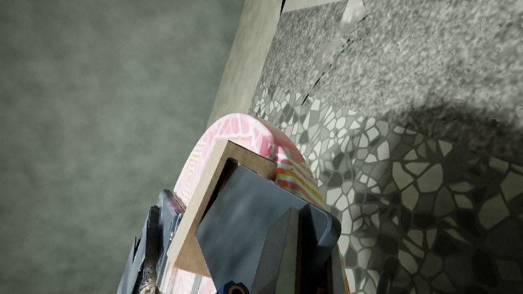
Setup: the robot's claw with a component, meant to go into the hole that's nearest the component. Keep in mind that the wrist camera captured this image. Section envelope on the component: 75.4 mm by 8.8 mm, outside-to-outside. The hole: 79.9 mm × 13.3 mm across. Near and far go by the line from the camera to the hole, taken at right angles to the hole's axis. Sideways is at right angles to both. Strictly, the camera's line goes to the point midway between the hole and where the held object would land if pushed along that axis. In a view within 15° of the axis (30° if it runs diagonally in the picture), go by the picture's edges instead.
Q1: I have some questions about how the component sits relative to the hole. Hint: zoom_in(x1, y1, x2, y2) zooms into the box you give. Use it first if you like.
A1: zoom_in(160, 150, 300, 290)
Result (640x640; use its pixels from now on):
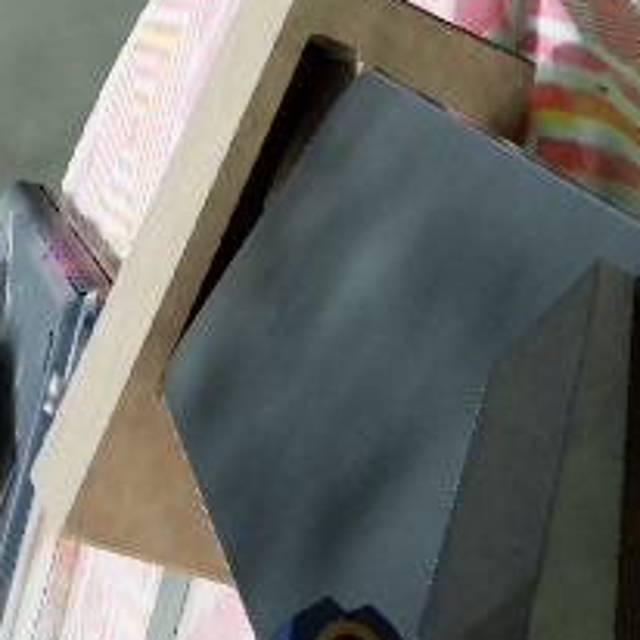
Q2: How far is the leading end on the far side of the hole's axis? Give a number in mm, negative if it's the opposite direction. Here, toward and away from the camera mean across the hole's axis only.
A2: 0.0
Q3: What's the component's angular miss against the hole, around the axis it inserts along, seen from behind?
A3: 8.1 degrees clockwise
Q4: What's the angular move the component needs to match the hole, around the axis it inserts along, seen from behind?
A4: 8.1 degrees counterclockwise
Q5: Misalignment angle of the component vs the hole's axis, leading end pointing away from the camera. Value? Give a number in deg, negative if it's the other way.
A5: 1.5
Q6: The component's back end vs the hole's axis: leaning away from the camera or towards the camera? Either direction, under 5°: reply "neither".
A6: neither
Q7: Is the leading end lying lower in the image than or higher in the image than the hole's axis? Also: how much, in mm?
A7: 0.0 mm
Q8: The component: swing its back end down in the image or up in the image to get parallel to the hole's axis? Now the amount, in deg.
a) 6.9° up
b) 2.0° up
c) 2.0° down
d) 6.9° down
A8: a
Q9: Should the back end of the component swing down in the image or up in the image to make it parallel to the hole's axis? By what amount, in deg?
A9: up, 6.9°
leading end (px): x=275, y=227
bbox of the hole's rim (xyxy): [151, 28, 367, 419]
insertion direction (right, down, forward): [-0.41, -0.01, 0.91]
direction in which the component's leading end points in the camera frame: [-0.33, -0.10, 0.94]
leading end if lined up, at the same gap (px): x=274, y=227
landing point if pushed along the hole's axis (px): x=263, y=221
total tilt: 7.1°
